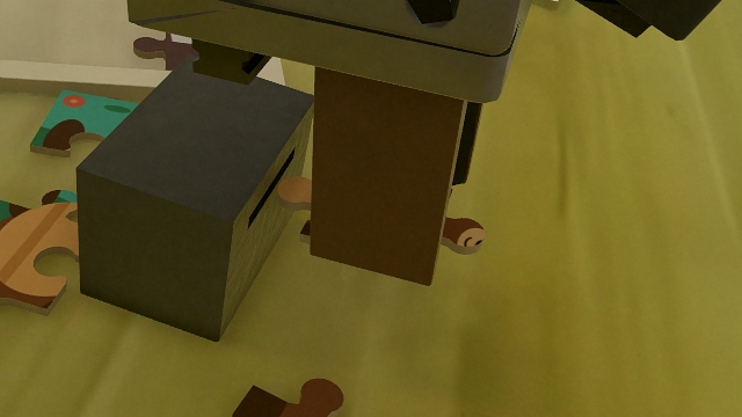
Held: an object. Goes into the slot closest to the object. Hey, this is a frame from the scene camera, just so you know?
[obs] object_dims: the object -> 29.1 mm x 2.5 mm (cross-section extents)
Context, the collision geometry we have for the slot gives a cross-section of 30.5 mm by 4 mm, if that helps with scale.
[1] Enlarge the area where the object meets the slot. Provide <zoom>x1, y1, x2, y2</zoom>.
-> <zoom>150, 27, 540, 417</zoom>
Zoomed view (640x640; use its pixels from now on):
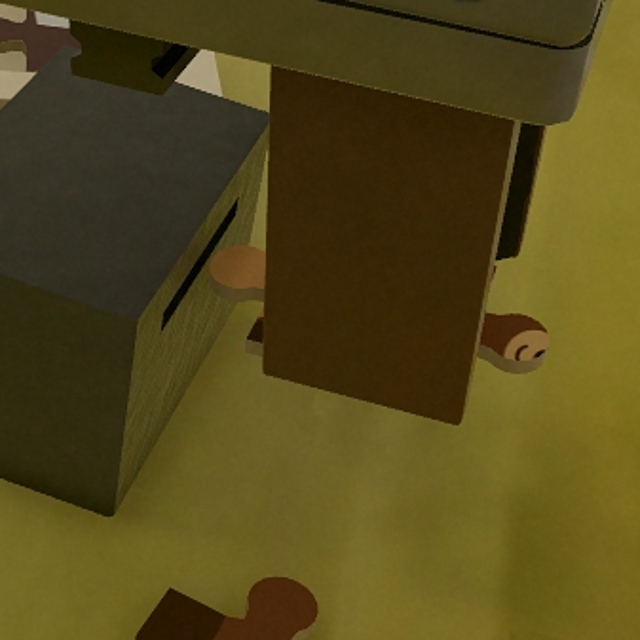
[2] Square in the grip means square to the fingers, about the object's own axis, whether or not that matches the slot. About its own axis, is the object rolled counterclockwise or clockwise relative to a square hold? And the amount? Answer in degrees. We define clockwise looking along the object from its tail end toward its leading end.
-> counterclockwise, 1°
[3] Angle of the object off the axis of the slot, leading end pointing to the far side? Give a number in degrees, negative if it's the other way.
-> 4
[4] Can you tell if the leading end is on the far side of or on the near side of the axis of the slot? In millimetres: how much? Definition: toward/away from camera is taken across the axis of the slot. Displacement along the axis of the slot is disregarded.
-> far side, 0.4 mm
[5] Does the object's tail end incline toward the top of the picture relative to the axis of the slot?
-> yes
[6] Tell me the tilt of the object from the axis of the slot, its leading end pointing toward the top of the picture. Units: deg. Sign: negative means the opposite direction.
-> -4
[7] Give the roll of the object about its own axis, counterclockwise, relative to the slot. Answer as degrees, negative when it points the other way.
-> 1
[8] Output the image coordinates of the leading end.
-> (211, 265)
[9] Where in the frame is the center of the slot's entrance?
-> (201, 261)
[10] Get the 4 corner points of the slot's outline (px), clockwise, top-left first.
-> (239, 195), (235, 215), (160, 334), (163, 312)
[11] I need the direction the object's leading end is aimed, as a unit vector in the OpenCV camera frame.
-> [-0.96, -0.24, 0.16]
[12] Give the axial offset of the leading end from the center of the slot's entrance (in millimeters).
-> 1.5 mm
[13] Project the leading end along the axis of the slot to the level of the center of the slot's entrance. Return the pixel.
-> (201, 262)
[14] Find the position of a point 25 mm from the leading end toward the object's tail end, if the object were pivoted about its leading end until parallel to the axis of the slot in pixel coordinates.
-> (373, 320)
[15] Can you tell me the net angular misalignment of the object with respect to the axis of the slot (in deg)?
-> 6°
